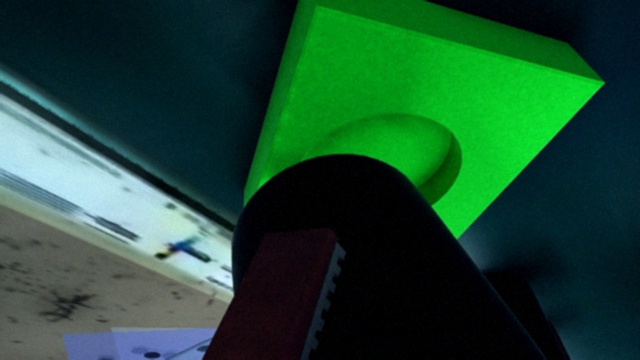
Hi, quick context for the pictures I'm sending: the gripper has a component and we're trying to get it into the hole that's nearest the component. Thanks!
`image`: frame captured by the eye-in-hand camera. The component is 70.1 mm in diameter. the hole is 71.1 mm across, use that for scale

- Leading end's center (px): (328, 232)
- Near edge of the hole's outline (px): (370, 115)
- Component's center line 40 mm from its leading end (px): (362, 322)
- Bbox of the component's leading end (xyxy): [234, 151, 414, 298]
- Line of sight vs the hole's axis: 50°
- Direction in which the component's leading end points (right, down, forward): [-0.23, -0.53, 0.81]
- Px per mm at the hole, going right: 2.4
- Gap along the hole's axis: 30 mm
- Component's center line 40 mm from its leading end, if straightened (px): (344, 342)
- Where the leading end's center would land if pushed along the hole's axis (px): (319, 172)
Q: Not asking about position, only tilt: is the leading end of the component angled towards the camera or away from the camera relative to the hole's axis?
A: Away
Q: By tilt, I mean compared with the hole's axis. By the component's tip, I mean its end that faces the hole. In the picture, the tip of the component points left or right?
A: left
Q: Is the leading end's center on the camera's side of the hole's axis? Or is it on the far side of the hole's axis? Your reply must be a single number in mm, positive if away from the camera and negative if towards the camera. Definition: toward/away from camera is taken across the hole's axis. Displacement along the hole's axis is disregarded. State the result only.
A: -11
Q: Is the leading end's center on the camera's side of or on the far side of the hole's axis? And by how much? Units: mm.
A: Camera's side, 11 mm
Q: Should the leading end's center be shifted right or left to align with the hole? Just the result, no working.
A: Right
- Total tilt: 16°
